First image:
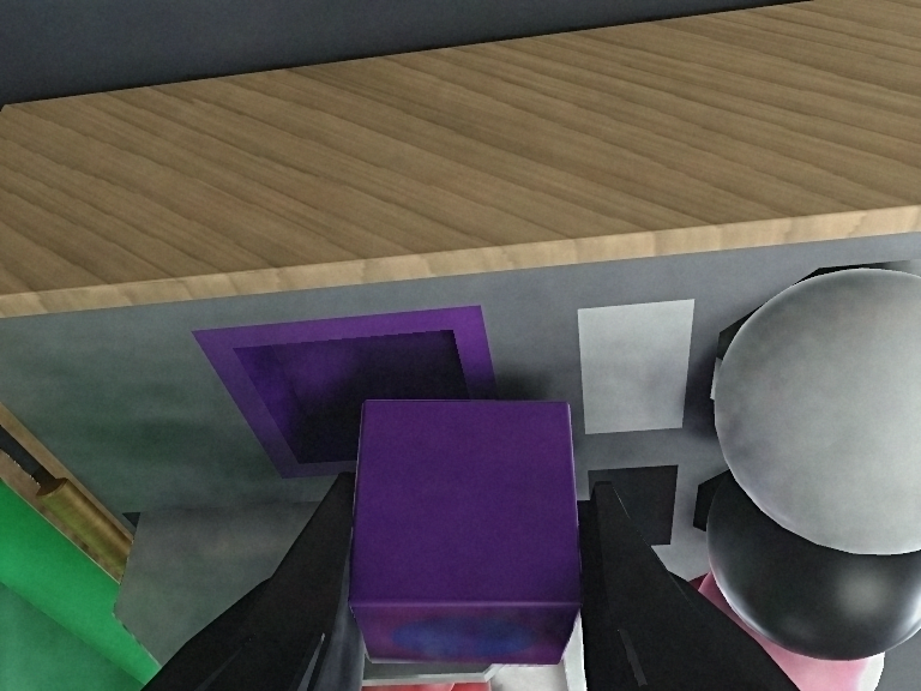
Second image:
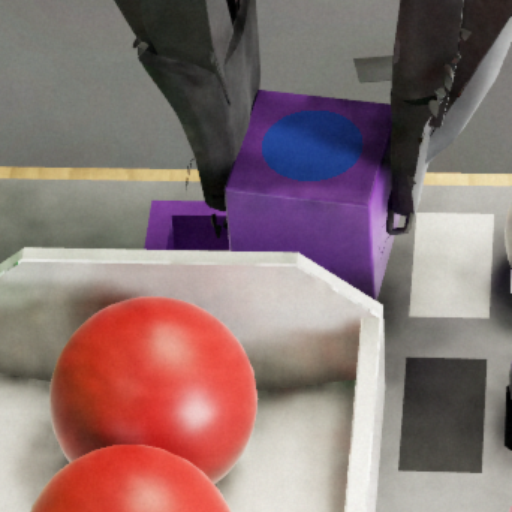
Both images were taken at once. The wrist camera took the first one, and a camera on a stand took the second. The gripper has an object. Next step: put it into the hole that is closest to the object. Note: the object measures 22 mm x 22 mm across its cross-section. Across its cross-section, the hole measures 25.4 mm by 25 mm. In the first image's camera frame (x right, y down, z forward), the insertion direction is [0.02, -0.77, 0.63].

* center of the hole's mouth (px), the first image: [367, 403]
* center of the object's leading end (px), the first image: [465, 445]
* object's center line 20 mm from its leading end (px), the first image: [464, 618]
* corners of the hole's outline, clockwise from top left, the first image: [232, 346], [457, 330], [483, 452], [295, 462]
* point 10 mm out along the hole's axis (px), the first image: [360, 475]
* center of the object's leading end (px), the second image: [318, 248]
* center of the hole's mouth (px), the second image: [244, 268]
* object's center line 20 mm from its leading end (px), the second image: [312, 154]
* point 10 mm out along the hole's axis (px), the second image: [241, 220]
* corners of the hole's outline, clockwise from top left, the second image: [172, 214], [332, 218], [319, 326], [153, 320]
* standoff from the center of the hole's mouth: 6.0 mm
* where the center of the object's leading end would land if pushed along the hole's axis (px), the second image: [320, 277]
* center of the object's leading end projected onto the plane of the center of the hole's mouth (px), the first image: [466, 403]
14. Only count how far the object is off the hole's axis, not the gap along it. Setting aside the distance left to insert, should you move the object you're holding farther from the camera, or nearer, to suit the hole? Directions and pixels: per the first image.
Farther
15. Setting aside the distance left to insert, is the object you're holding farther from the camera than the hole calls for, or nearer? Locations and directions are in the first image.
Nearer
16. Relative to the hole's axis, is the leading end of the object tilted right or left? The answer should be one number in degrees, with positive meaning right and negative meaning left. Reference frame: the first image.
-1
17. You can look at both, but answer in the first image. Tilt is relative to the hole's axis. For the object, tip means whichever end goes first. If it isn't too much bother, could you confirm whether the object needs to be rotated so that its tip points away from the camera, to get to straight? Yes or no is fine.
Yes
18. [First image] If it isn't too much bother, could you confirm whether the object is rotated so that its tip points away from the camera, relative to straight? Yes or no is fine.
No
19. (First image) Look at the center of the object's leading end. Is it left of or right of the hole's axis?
right
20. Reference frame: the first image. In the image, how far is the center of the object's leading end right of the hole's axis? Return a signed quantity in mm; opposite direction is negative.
11.9
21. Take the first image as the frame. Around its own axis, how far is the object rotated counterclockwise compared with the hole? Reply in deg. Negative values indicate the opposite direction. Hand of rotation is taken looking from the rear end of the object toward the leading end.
-7
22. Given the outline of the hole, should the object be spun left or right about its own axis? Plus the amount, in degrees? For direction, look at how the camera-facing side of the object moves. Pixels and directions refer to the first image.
left, 7°
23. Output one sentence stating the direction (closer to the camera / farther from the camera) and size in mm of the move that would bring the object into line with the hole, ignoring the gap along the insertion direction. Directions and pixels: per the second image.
Move it 2.8 mm farther from the camera.
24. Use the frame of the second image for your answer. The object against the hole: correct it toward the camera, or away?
away
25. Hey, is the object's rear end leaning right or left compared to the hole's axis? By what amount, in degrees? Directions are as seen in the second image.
left, 1°
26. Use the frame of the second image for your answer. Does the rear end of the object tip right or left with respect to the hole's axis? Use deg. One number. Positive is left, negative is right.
1
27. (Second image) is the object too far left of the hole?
no
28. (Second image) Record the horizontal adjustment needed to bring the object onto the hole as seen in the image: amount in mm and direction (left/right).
11.6 mm left
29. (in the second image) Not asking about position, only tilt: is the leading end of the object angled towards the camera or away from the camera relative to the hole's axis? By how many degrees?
away, 5°
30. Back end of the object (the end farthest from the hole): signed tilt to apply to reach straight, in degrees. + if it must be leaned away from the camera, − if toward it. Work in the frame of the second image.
5°
